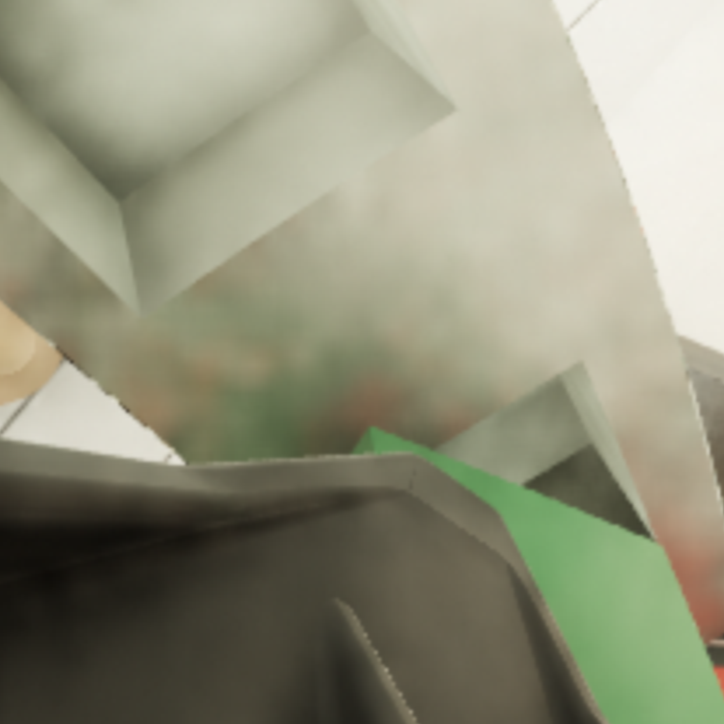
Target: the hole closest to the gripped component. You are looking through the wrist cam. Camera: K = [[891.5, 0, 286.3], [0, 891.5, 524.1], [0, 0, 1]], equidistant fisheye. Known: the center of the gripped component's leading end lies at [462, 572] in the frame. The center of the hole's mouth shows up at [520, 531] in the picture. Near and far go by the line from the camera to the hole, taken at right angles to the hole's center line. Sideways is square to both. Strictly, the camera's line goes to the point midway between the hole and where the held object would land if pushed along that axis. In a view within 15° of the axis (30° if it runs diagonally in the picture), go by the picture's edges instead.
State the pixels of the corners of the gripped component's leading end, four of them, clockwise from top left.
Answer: [369, 425], [661, 544], [526, 678], [252, 599]
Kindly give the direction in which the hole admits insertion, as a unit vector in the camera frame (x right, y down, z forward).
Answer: [-0.24, -0.73, 0.64]
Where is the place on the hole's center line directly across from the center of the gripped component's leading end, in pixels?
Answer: [547, 581]
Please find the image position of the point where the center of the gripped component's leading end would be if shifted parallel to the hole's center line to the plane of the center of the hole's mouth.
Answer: [437, 518]
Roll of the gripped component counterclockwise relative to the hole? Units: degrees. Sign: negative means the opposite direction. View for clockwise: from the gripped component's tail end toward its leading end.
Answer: 32
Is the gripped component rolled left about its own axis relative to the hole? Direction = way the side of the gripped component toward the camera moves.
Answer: yes
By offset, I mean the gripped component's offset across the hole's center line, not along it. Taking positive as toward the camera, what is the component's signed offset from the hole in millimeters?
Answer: +10.3 mm
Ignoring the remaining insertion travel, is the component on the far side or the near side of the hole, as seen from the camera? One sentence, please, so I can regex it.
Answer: It is on the near side.
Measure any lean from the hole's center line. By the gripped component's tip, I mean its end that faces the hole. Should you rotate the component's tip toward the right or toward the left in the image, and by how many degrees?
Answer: Toward the left, 9°
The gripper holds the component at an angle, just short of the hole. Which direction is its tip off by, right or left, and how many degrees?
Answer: Right, 9 degrees
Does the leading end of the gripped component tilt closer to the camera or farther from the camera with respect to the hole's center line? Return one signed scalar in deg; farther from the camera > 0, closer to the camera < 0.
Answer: 10
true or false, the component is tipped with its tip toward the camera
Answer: false
